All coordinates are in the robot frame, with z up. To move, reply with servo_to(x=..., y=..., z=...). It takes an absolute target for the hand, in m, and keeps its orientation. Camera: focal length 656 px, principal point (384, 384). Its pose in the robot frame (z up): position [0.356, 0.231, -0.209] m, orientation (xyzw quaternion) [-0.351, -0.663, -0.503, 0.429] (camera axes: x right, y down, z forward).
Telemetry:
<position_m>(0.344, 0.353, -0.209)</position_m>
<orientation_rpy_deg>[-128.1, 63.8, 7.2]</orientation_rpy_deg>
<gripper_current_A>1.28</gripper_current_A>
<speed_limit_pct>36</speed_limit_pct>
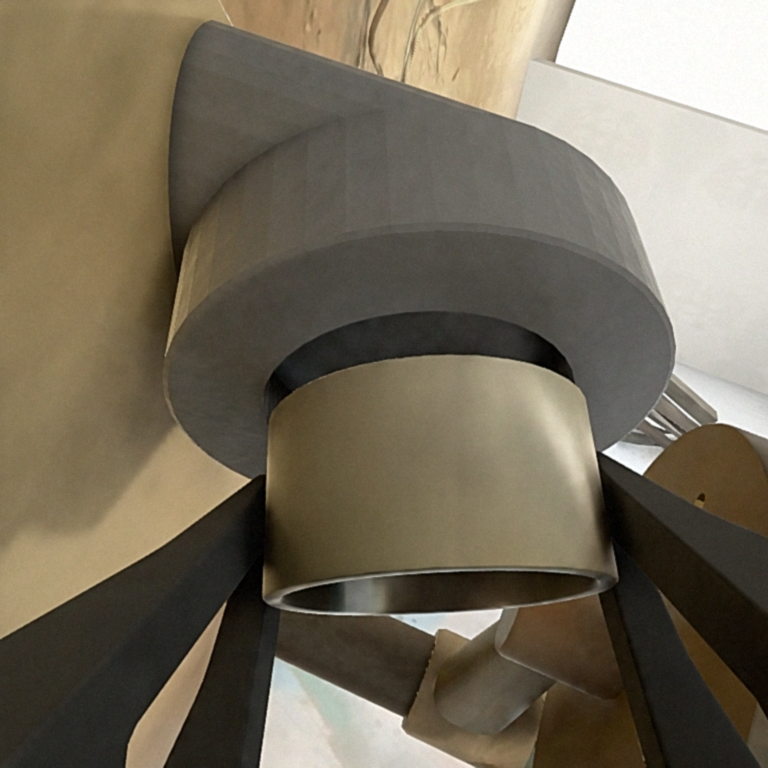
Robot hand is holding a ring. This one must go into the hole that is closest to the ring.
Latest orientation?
[-128.1, 63.8, 7.2]

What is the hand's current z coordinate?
-0.209 m
